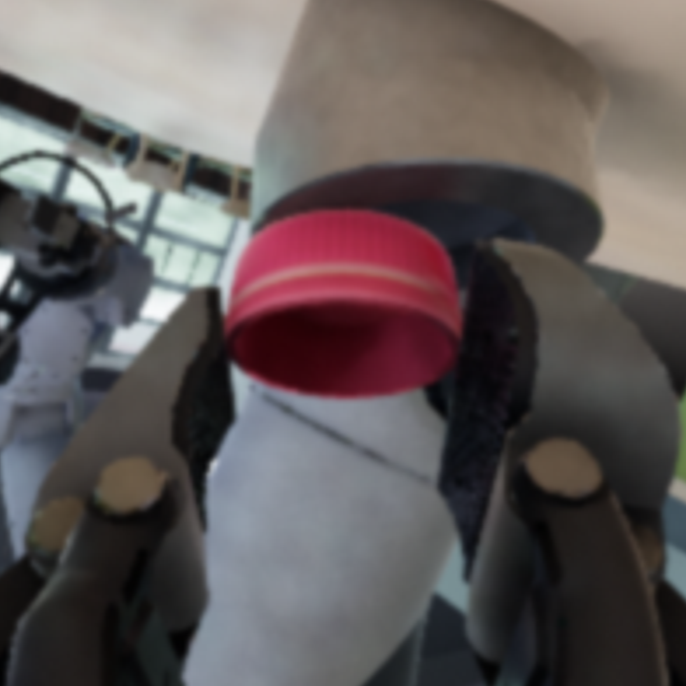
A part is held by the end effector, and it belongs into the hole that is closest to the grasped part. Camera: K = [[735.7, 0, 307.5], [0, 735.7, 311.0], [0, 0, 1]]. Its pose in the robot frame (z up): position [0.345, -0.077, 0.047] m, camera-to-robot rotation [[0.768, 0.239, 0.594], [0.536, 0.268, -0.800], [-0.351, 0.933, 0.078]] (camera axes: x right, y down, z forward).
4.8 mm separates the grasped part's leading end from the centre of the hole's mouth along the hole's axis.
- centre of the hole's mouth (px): (420, 253)
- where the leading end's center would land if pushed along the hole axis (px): (343, 245)
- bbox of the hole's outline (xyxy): [311, 199, 534, 294]
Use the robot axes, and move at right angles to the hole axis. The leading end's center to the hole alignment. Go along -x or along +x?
+x
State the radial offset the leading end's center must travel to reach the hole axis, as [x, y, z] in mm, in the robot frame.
[13.4, 6.1, -3.7]
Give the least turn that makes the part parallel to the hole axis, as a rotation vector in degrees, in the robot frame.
[6, 5, -3]
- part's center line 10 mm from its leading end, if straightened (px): (343, 319)
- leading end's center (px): (343, 268)
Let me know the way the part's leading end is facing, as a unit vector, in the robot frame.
[0.10, -0.60, -0.79]
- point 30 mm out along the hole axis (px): (426, 408)
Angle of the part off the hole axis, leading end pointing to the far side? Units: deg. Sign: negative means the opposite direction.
8
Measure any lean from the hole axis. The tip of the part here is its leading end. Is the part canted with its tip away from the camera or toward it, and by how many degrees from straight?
Tip away from the camera, 8°
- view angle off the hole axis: 65°
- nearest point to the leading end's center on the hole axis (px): (421, 276)
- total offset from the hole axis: 15 mm
